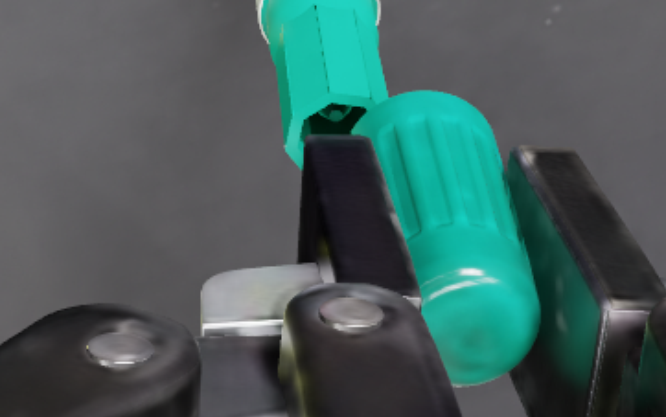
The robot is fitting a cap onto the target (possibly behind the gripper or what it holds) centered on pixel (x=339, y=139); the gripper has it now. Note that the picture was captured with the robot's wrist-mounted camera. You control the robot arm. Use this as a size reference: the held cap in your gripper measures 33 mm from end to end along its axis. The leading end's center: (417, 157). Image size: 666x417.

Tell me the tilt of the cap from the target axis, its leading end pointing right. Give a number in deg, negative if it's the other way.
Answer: -0.5
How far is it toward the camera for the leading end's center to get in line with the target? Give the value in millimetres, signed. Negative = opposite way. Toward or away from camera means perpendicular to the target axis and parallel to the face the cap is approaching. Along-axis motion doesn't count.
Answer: -0.5
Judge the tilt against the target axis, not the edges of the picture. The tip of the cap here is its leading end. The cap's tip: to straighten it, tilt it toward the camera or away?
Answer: Toward, by 2.6°.
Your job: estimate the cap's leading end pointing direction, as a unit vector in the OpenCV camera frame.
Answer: [0.00, -0.45, 0.89]
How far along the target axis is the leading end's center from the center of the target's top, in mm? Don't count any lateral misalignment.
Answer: 7.5 mm
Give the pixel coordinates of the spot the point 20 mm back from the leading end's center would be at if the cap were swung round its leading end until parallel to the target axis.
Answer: (444, 265)
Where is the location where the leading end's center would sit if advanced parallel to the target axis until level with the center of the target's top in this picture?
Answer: (409, 121)
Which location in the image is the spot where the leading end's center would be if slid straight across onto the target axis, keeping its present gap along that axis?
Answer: (345, 174)
